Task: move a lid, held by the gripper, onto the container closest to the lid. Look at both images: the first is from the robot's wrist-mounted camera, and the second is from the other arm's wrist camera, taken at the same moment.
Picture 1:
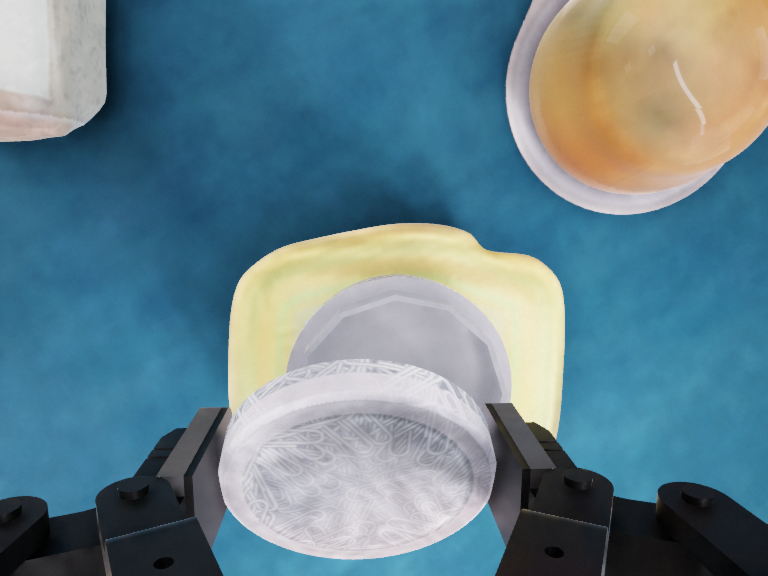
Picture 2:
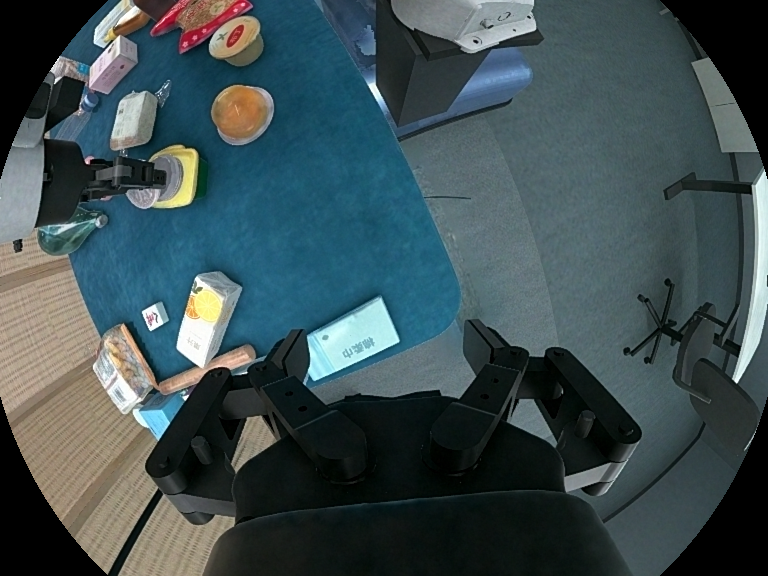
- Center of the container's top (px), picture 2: [157, 177]
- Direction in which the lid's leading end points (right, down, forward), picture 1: [-0.04, -0.61, 0.79]
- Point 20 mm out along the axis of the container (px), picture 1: [406, 431]
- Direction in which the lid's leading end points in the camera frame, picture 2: [-0.01, -0.67, 0.74]
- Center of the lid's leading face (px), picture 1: [358, 453]

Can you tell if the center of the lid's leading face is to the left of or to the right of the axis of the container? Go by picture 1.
Left

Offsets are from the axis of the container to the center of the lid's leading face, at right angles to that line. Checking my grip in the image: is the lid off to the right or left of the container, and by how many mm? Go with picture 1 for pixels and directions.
Left, 11.5 mm
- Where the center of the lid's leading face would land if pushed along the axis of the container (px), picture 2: [151, 183]
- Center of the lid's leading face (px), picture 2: [143, 183]
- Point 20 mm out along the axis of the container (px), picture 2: [146, 175]
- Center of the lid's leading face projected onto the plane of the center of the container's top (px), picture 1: [358, 427]

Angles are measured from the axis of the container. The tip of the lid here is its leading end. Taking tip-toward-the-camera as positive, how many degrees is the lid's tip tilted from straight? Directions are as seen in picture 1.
28 degrees

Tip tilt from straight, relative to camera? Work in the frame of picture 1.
28° toward the camera.
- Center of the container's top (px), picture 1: [401, 400]
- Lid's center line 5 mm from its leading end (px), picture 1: [358, 471]

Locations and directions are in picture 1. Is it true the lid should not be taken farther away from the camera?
Yes
